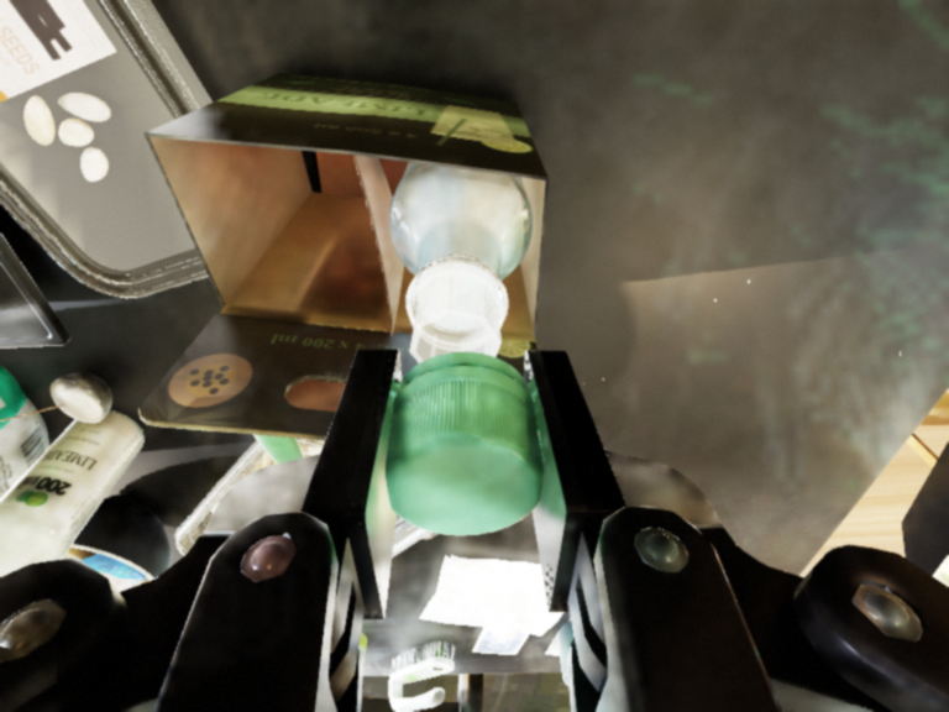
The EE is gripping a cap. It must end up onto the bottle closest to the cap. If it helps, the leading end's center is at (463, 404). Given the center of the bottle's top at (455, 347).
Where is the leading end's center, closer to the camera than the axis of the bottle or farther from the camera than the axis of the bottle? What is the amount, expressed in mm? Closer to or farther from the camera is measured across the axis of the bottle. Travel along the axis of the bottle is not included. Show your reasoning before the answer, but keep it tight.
Leading end at (463, 404), bottle at (455, 347)
Gap along the axis ≈ 22.5 mm
Pushed straight on, it lands at (464, 333)
Its miss has a component of 14.6 px closer to the camera
Scale that way ≈ 3.61 px/mm
Offset = 14.6 / 3.61 = 4.0 mm
Answer: closer, 4.0 mm

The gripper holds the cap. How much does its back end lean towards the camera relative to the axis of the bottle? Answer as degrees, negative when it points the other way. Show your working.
If it were straight, the cap would be seen about 44° from end-on
It's seen about 44° from end-on
Its back end leans 44 - 44 = 0°
Answer: 0

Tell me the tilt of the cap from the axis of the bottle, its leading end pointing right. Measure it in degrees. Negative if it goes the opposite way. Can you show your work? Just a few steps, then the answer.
Leading end at (463, 404)
10 mm back along its center line: (463, 447)
If it were straight, that would be at (462, 447)
The difference has a component of 1.5 px right
At about 6.06 px/mm, that's 1.5 / 6.06 = 0.2 mm
Its back end leans asin(0.2 / 10) = 1° that way, so its leading end points left
Answer: -1
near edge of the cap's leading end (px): (465, 350)
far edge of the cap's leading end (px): (461, 449)
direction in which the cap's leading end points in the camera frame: [-0.03, -0.62, 0.79]
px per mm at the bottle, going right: 4.4
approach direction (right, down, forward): [0.00, -0.62, 0.79]
